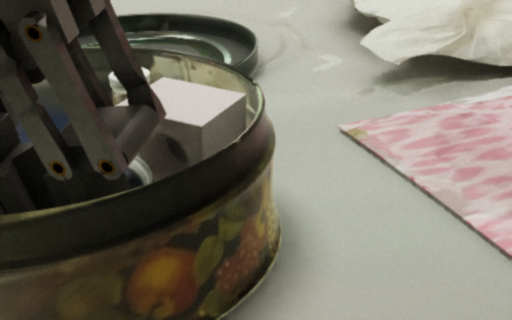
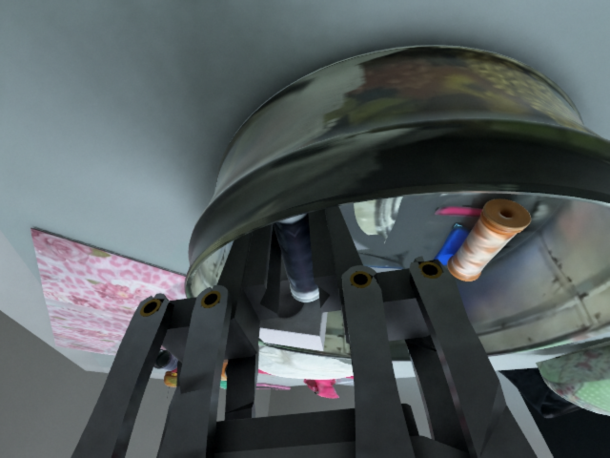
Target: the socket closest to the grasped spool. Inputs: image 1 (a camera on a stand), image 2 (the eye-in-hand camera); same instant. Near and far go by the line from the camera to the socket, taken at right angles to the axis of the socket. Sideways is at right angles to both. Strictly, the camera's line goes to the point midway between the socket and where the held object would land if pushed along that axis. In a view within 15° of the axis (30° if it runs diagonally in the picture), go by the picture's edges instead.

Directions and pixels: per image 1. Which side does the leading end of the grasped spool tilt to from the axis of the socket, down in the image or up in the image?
up
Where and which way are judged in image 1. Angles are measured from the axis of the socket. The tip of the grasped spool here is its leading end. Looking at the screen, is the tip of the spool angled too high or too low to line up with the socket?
Too high
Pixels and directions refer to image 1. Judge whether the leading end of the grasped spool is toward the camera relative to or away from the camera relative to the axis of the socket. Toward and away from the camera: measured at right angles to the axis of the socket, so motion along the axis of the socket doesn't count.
away
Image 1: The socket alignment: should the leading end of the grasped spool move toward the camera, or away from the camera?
toward
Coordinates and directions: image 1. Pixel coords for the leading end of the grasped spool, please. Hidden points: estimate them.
[130, 169]
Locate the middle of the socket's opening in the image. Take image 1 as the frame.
[163, 159]
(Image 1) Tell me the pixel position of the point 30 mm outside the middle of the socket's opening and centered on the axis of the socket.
[122, 190]
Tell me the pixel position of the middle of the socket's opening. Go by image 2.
[285, 298]
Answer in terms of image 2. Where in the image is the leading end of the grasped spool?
[308, 288]
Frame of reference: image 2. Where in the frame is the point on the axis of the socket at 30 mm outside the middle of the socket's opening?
[275, 275]
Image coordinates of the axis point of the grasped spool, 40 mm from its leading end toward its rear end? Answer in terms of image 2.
[295, 234]
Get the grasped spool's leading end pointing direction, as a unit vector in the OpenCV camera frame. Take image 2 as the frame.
[0.17, 0.81, 0.57]
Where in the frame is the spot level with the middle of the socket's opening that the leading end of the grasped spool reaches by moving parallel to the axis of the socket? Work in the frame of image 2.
[308, 291]
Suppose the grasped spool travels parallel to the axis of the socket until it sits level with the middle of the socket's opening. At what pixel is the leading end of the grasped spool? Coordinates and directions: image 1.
[136, 164]
